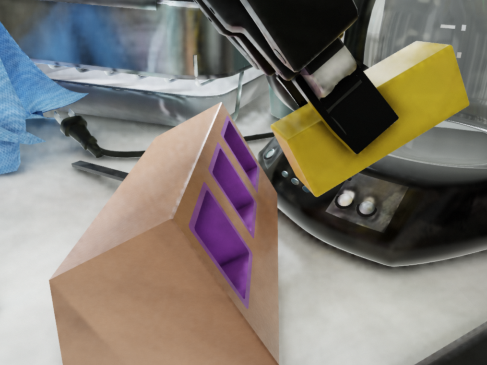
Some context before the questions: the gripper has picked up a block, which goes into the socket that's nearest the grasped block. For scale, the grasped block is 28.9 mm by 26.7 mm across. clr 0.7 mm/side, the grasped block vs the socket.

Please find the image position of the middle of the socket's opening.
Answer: [235, 188]

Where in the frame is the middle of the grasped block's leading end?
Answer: [292, 160]

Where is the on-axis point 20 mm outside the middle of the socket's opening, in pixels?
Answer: [276, 167]

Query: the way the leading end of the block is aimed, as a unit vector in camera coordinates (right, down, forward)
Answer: [-0.86, 0.51, -0.11]

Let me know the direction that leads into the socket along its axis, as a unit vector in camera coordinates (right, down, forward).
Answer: [-0.88, 0.44, 0.16]

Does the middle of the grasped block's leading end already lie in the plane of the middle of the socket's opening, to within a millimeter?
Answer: No

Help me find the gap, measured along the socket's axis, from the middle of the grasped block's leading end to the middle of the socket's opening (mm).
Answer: 26.8 mm

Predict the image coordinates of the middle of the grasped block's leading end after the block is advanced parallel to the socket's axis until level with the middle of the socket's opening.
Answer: [237, 188]

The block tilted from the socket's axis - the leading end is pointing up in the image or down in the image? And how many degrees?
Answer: Down, 4 degrees

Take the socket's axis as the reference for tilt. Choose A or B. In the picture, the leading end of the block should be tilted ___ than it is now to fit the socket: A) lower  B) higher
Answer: B

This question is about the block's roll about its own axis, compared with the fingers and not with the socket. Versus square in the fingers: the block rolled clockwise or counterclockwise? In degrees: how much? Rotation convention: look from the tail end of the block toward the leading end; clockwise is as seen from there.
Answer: Counterclockwise, 9 degrees

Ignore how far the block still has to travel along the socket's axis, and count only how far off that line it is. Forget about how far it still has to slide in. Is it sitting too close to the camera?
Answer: No

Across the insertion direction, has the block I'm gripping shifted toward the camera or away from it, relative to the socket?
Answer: It has shifted away from the camera.

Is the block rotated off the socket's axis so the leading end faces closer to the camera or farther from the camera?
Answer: Closer

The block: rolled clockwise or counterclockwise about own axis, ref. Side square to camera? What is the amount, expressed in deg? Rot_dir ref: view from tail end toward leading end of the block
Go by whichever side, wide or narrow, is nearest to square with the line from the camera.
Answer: Counterclockwise, 25 degrees

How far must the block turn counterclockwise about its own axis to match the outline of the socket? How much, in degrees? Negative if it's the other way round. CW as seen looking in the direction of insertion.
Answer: -4
